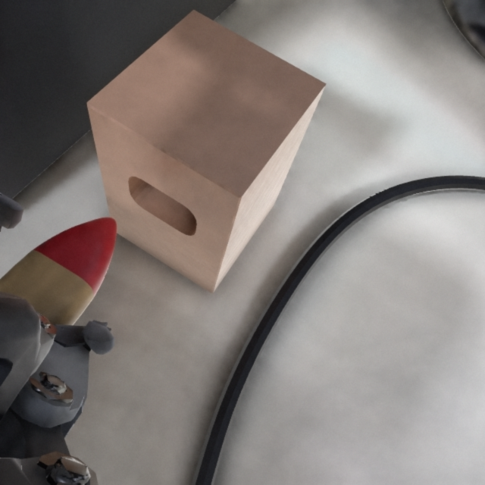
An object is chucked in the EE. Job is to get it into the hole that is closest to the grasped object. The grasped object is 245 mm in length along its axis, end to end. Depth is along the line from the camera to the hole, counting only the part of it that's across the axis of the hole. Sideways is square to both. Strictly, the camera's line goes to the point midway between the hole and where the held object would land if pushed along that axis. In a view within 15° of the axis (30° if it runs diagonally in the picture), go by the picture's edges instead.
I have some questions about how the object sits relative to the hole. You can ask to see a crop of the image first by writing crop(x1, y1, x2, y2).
crop(0, 60, 270, 330)
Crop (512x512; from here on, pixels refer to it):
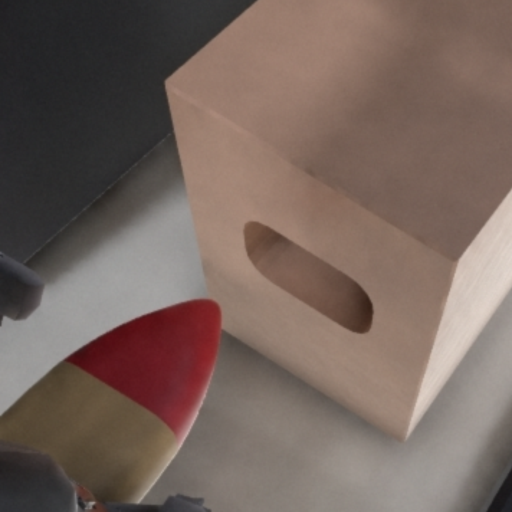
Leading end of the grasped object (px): (214, 304)
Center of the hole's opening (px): (307, 279)
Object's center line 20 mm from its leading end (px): (139, 385)
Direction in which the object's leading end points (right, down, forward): [0.47, -0.70, 0.54]
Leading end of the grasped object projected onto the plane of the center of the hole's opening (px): (268, 244)
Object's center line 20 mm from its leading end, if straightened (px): (137, 388)
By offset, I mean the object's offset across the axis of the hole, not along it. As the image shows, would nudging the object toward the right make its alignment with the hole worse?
No
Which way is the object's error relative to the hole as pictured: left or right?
Left
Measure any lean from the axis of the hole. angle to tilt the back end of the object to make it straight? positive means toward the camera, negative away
-5.1°
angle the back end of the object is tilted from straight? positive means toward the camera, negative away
+5.1°
